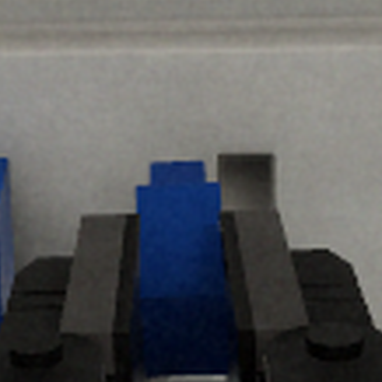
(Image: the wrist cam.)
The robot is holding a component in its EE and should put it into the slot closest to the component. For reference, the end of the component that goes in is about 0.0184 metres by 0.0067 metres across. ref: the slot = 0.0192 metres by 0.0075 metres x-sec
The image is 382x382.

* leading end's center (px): [181, 230]
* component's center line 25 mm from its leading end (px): [185, 333]
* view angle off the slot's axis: 26°
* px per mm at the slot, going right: 7.6
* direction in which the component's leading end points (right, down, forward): [0.08, -0.29, 0.95]
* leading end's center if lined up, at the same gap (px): [253, 278]
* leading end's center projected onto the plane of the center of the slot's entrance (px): [180, 175]

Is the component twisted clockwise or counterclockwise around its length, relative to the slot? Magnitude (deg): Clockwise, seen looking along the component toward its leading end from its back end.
counterclockwise, 1°

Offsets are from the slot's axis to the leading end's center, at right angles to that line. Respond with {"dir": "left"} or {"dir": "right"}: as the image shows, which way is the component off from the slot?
{"dir": "left"}

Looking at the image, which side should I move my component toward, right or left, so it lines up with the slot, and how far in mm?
Right, 8.5 mm

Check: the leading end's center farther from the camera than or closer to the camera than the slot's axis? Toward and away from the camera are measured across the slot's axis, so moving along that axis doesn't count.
closer

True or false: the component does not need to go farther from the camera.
False

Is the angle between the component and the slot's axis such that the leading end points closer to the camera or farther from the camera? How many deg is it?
0°
